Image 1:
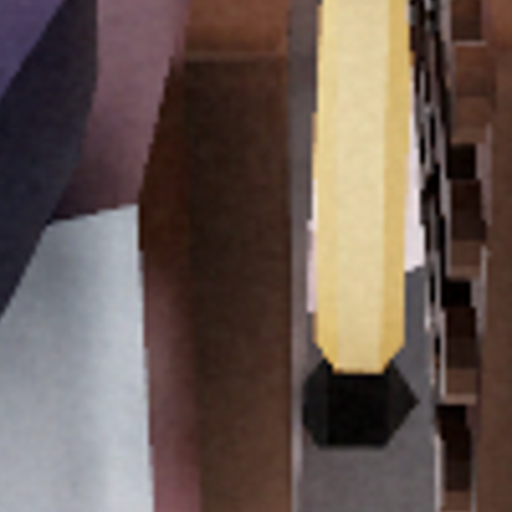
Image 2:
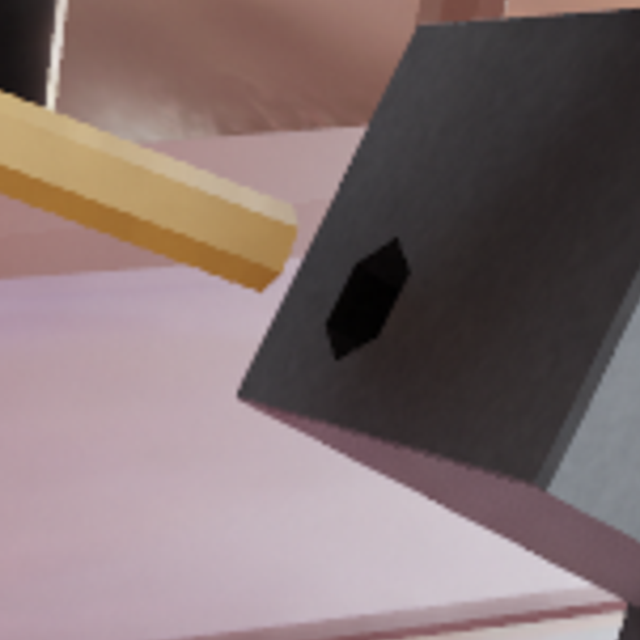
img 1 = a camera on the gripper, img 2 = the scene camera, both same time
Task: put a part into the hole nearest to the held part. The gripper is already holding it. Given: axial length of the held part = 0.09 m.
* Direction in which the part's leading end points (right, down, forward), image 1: [-0.01, 0.78, 0.63]
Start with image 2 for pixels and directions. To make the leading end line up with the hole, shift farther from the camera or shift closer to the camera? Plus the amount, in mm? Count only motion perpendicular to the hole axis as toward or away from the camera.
0 mm
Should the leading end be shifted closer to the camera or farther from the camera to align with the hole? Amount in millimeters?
0 mm
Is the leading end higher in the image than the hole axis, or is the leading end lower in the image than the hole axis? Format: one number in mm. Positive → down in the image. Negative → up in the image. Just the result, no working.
0
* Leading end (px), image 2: (277, 249)
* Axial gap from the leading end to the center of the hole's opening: 7 mm
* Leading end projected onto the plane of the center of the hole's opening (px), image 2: (364, 297)
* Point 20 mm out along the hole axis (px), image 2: (126, 167)
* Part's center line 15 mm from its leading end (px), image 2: (79, 172)
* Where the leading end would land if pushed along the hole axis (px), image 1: (359, 399)
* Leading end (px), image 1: (359, 343)
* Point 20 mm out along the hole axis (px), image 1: (351, 237)
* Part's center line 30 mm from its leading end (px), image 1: (362, 14)
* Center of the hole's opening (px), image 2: (366, 299)
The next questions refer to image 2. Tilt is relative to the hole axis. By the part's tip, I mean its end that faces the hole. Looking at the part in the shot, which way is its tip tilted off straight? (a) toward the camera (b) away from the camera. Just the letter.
a
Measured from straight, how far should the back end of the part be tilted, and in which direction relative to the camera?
3°, toward the camera
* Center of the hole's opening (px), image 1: (354, 401)
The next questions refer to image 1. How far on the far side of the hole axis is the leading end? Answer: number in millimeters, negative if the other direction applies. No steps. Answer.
0
